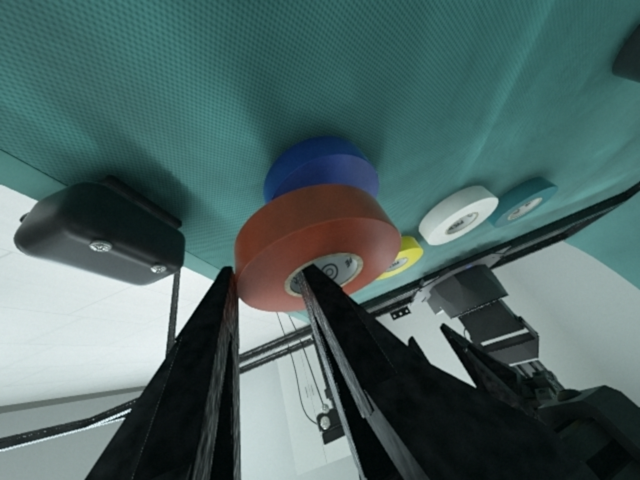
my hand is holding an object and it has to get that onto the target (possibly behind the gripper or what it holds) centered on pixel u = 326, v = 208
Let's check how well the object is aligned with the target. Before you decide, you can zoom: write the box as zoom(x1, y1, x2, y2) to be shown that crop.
zoom(90, 50, 470, 430)
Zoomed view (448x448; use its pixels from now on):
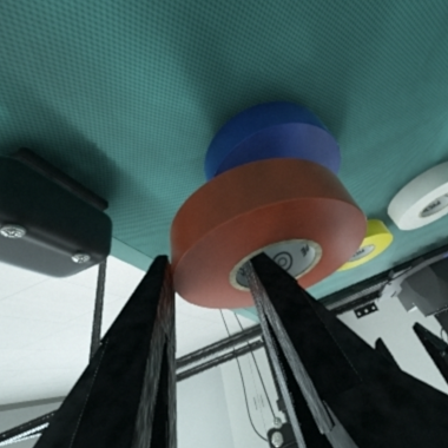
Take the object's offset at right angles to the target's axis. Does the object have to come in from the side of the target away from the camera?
No
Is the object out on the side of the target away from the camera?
No
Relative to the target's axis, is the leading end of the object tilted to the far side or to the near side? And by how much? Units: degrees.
far side, 3°
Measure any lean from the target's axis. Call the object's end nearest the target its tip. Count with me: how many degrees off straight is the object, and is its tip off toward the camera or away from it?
3 degrees, away from the camera.
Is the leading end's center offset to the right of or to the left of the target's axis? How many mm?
left, 15.0 mm
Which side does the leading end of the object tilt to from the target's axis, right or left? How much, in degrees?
right, 1°
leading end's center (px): (263, 230)
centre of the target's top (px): (278, 186)
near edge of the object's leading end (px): (228, 168)
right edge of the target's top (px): (341, 159)
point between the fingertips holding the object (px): (207, 261)
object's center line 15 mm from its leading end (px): (274, 259)
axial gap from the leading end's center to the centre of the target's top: 28.7 mm
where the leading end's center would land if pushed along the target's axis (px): (246, 185)
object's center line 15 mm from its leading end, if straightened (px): (274, 260)
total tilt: 3°
